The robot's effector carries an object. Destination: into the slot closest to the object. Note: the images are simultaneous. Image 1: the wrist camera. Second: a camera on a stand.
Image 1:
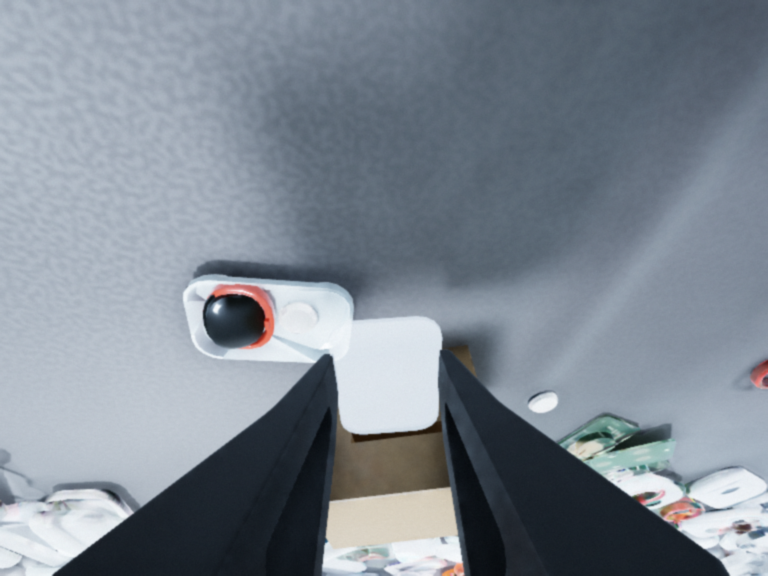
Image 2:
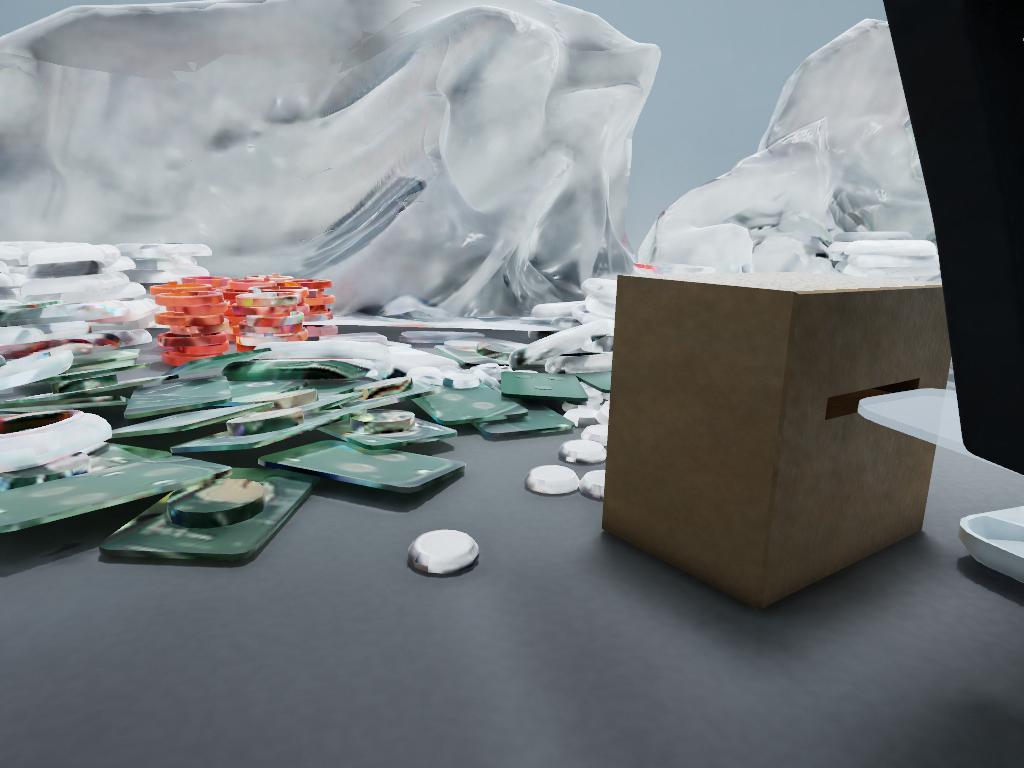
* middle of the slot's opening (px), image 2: (875, 397)
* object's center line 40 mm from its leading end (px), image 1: (385, 340)
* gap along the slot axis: 1.5 mm
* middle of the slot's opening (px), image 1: (400, 431)
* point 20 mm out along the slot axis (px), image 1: (393, 396)
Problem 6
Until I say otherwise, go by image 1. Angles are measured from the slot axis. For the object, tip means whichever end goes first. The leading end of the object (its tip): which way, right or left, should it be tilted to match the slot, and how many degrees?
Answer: Right, 6°
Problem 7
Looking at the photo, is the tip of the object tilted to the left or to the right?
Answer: To the left.
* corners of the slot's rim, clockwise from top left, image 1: (351, 432), (449, 419), (452, 430), (351, 443)
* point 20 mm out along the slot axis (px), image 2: (1001, 423)
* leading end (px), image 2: (893, 396)
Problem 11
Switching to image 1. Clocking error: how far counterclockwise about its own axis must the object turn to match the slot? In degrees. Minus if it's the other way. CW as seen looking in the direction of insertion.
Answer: -1
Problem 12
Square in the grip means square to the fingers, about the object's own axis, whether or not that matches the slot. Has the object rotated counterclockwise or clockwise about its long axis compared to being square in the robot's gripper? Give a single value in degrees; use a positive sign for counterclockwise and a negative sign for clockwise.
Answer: 3
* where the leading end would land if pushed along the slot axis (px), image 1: (390, 432)
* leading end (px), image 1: (390, 430)
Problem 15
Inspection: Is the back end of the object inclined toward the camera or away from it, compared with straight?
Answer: The back end is inclined 5° away from the camera.
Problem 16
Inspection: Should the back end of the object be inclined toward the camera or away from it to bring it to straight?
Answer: The back end should be inclined 5° toward the camera.
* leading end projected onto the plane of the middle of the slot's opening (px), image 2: (884, 395)
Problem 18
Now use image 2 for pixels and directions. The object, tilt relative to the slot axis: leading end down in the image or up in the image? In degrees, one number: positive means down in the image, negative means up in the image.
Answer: -6
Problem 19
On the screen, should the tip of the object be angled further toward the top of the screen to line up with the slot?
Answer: No
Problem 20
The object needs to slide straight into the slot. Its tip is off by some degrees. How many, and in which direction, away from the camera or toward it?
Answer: 4 degrees, away from the camera.
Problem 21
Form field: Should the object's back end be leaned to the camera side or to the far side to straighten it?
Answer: The back end should be leaned 4° to the far side.
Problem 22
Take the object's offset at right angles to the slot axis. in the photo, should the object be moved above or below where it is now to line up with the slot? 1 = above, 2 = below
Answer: 2
